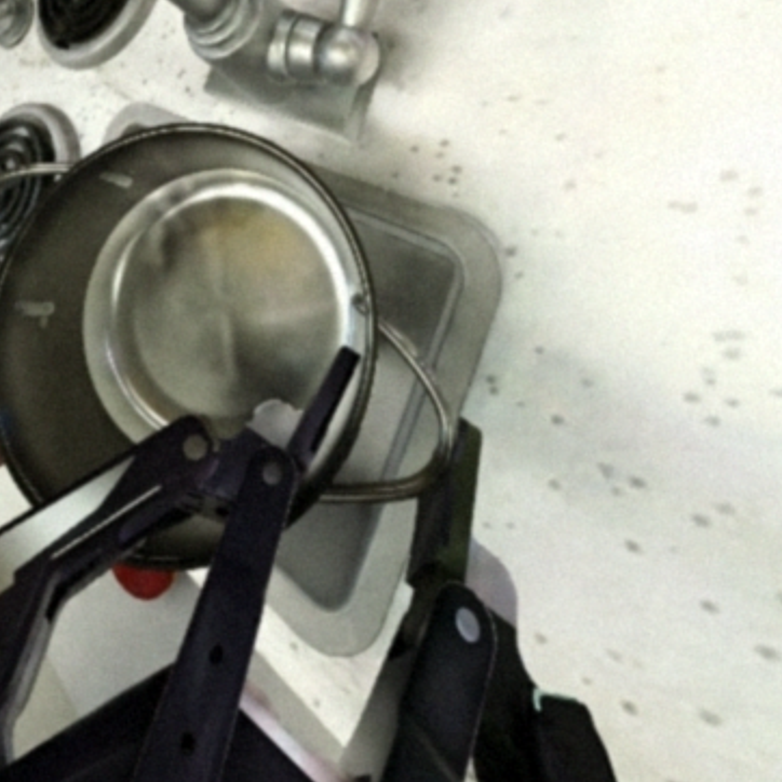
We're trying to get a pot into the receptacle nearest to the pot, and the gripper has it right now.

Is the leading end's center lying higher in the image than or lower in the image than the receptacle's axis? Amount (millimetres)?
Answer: 0.1 mm higher
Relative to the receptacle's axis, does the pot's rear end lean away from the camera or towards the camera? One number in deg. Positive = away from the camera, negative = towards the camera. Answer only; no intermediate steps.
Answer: -17.7
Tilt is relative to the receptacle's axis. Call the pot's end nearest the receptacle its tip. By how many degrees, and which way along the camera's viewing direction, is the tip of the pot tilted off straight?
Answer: 17.7° away from the camera
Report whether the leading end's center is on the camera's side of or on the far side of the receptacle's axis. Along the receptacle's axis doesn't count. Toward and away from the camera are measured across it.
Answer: Camera's side
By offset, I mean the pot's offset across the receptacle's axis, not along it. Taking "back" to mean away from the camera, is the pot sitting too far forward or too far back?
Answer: too far forward
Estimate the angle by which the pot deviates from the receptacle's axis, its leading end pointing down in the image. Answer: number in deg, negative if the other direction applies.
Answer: +0.2
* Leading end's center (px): (226, 304)
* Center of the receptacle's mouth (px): (205, 308)
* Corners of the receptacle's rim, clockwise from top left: (126, 117), (475, 256), (338, 631), (40, 340)
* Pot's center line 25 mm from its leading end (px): (206, 308)
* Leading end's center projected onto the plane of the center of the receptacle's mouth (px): (256, 298)
